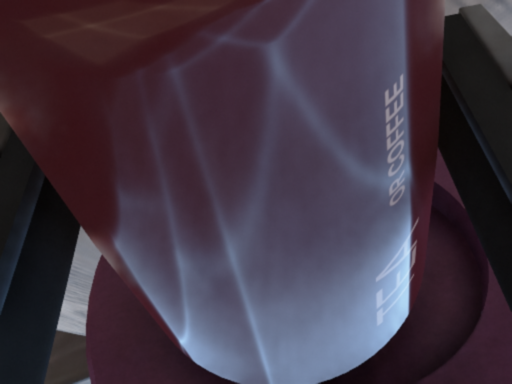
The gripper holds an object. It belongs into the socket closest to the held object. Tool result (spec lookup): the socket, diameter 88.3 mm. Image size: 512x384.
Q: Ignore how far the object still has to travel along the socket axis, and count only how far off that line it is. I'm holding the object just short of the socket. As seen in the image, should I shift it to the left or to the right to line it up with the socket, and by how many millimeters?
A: To the right, 17 mm

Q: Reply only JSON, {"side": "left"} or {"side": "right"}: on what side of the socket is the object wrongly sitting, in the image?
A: {"side": "left"}

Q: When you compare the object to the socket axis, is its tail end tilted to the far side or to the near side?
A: Near side

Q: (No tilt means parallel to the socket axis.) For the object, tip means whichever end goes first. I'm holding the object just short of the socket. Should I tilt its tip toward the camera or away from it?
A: Toward the camera.

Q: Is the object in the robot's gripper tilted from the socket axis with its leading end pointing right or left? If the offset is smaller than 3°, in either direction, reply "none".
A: none

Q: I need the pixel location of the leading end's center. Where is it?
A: (278, 238)

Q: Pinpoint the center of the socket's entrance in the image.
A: (337, 256)

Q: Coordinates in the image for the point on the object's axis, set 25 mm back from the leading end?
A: (266, 200)

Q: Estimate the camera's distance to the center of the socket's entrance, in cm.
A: 16.5 cm

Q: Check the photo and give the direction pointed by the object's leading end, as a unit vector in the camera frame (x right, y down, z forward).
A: [0.15, 0.47, 0.87]

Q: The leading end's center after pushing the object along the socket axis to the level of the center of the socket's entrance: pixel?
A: (286, 268)
